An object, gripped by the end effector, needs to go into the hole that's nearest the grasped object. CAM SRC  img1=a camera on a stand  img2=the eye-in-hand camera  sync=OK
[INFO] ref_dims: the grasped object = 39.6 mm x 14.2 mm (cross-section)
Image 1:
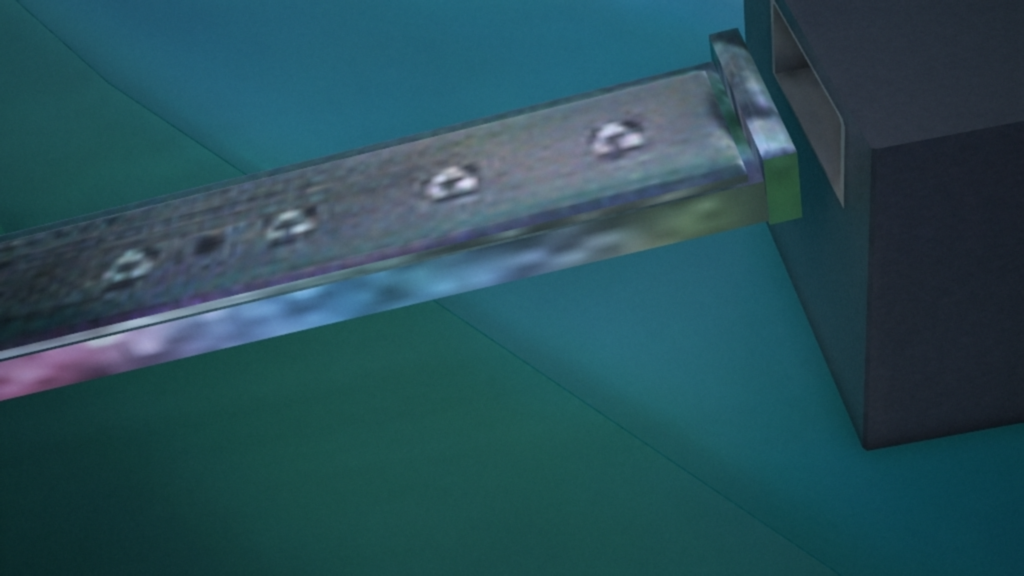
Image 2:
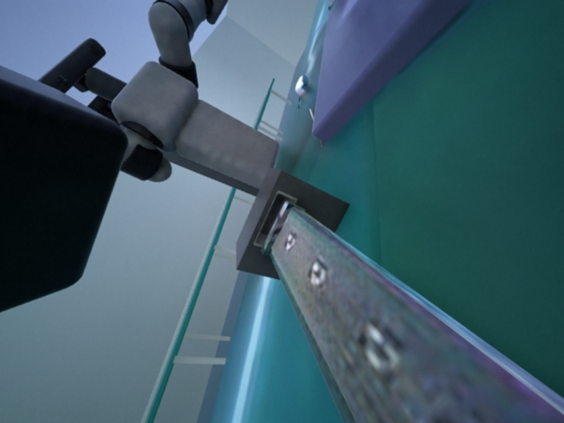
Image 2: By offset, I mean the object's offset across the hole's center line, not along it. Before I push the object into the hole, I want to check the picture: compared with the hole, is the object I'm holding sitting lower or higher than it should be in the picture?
lower
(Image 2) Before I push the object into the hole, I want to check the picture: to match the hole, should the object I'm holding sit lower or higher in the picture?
higher
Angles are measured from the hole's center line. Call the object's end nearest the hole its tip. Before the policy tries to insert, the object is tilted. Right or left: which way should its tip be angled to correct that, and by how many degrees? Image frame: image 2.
Right, 2.9 degrees
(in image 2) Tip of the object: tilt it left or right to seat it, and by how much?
Right by 2.9°
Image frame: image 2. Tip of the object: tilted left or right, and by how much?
Left by 2.9°
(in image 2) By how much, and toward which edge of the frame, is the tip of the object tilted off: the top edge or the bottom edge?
1.6° toward the top edge
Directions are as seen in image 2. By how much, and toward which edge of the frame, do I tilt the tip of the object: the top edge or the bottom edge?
1.6° toward the bottom edge
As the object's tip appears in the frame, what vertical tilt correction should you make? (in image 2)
Tip tilted down
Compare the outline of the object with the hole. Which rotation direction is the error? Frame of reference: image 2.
Clockwise
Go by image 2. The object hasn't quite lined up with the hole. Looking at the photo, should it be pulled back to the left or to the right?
It should be pulled back to the left.
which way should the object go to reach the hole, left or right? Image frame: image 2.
left
